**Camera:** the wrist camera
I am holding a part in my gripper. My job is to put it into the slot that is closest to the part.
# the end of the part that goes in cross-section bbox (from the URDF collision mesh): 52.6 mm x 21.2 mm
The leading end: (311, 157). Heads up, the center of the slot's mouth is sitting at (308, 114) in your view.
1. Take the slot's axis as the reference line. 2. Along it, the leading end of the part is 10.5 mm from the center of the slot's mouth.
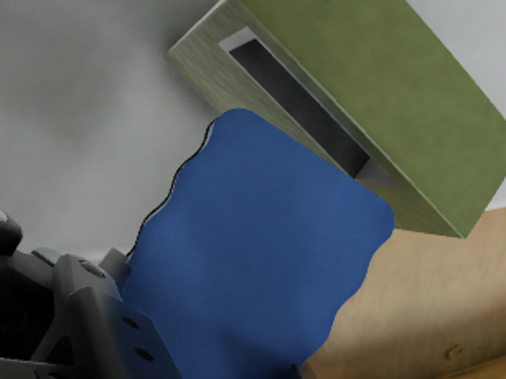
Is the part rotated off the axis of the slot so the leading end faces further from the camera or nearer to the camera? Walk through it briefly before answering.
If it were straight, the part would be seen about 73° from end-on
It's seen about 81° from end-on
Its back end leans 81 - 73 = 8° further from the camera, so its leading end points nearer to the camera
=> nearer
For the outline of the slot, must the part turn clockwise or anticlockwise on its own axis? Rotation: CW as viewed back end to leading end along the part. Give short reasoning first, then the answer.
Across its leading end, its midline runs from (236, 106) to (383, 204)
Matched to the slot, that would run from (239, 105) to (377, 203)
So it's rolled about 9° anticlockwise
=> clockwise
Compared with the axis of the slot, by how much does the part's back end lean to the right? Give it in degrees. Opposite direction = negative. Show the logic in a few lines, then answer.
Leading end at (311, 157)
50 mm back along its center line: (204, 321)
If it were straight, that would be at (182, 308)
The difference has a component of 25.9 px to the right
At about 4.07 px/mm, that's 25.9 / 4.07 = 6.4 mm
Its back end leans asin(6.4 / 50) = 7° that way, so its leading end points to the left
=> 7
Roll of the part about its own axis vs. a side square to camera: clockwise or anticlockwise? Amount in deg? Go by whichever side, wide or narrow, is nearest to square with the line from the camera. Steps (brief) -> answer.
Across its leading end, its midline runs from (236, 106) to (383, 204)
Square to the camera, that would run from (236, 108) to (387, 204)
So it's rolled about 10° clockwise
=> clockwise, 10°
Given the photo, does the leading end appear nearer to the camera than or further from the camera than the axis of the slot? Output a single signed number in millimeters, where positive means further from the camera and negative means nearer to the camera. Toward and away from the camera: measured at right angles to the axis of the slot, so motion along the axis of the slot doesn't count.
-6.2
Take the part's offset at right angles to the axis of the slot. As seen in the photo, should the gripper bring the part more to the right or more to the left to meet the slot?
It should bring it more to the left.
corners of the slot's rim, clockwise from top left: (227, 52), (253, 36), (391, 180), (352, 178)
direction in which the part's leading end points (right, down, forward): [0.54, -0.81, 0.20]
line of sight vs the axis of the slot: 70°
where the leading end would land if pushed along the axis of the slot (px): (336, 127)
